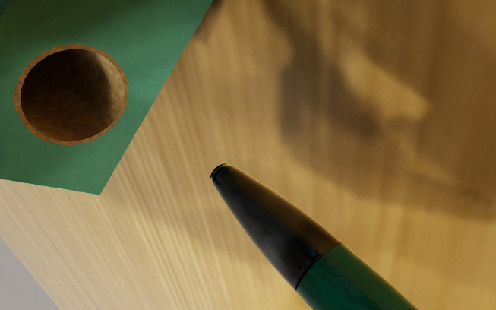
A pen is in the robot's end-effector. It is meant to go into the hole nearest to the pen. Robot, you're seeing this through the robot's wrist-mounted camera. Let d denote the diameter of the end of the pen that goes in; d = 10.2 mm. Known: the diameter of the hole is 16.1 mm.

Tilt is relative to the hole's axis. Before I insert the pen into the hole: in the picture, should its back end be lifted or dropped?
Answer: Lifted
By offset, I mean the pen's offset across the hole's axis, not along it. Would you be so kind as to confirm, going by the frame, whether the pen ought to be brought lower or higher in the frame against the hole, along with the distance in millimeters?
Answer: Lower, 3 mm
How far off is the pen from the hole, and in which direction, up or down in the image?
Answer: 3 mm up
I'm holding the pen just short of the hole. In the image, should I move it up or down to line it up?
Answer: down
